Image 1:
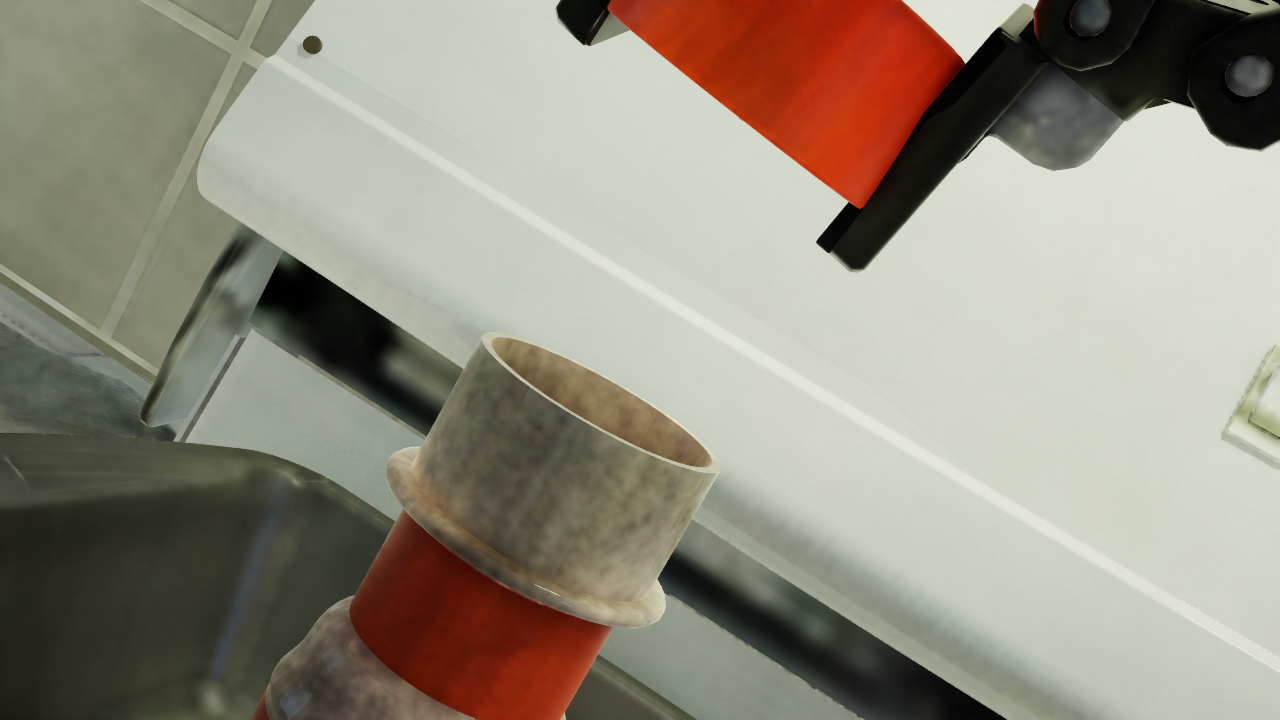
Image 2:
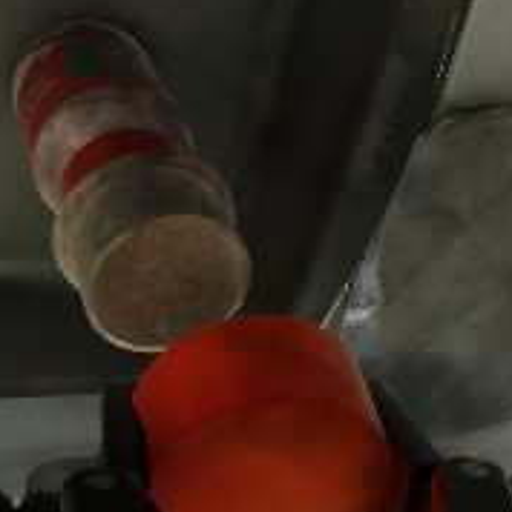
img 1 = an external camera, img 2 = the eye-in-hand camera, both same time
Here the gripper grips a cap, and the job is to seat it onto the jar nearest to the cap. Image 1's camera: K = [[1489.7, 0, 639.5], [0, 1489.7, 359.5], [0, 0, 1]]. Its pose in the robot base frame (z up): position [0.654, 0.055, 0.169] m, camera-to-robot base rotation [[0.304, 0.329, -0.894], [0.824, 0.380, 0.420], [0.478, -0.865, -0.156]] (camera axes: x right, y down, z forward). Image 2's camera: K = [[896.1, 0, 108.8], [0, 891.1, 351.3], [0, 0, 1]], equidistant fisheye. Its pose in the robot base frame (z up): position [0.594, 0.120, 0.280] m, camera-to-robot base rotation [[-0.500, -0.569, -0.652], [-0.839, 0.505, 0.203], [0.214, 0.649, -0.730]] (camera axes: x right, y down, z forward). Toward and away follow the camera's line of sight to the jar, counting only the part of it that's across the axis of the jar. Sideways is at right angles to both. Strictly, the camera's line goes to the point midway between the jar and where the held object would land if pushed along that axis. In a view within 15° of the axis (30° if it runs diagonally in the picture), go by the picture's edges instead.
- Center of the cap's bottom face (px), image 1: (735, 110)
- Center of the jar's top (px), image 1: (603, 399)
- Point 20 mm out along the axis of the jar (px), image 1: (671, 275)
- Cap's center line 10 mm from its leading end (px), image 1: (782, 49)
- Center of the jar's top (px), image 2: (169, 287)
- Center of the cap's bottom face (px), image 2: (247, 406)
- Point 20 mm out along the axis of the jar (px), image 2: (195, 345)
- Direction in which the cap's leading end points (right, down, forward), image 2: [-0.05, -0.65, 0.76]
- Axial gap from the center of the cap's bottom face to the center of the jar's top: 43.9 mm
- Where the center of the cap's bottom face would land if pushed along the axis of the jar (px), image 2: (182, 268)
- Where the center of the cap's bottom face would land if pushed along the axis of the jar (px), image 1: (580, 394)

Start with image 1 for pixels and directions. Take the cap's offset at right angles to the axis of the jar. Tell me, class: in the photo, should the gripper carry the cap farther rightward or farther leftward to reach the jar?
It should carry it farther rightward.

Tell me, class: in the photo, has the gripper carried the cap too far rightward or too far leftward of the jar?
It has carried it too far leftward.

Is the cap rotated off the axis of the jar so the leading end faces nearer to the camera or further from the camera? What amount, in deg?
2.2 degrees further

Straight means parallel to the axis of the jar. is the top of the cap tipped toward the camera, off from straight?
yes

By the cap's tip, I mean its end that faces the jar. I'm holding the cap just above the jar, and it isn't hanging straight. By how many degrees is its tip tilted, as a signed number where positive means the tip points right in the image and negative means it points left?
-9.2°

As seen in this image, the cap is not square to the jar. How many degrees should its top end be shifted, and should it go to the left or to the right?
9.2 degrees, to the left

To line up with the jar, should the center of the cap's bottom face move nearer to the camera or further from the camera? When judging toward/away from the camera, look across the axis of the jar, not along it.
Further

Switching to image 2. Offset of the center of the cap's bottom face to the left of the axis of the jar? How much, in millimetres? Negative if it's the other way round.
-4.3

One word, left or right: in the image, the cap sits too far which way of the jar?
right
